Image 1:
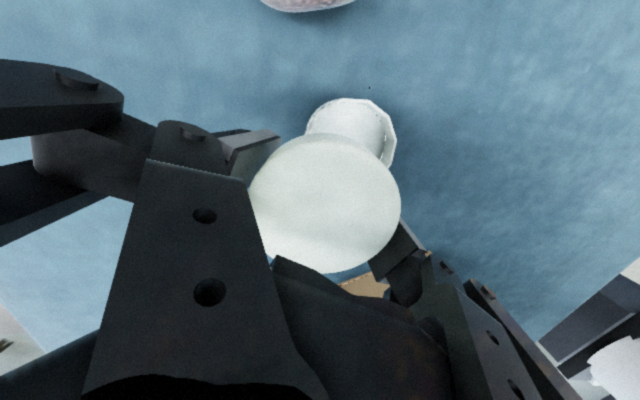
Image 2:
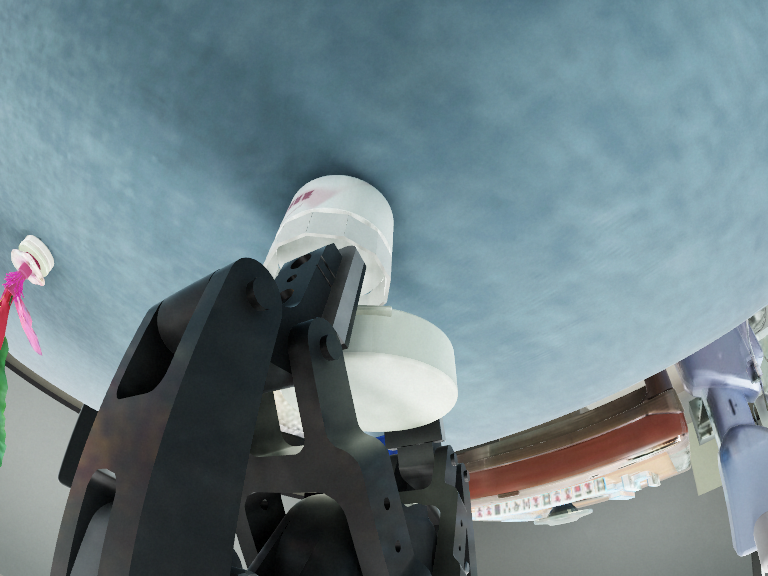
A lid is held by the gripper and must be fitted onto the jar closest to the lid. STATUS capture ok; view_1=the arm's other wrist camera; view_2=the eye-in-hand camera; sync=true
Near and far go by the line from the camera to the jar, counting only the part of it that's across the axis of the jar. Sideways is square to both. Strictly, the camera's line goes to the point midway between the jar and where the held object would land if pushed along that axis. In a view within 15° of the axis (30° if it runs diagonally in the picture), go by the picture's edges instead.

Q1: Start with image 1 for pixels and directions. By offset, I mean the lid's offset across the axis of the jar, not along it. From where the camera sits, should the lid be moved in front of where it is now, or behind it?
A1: in front

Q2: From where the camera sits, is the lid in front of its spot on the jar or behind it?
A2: behind

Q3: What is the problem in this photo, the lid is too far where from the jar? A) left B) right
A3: A

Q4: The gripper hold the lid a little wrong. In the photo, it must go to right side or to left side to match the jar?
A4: Right side

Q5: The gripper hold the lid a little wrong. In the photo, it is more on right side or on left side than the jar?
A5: Left side
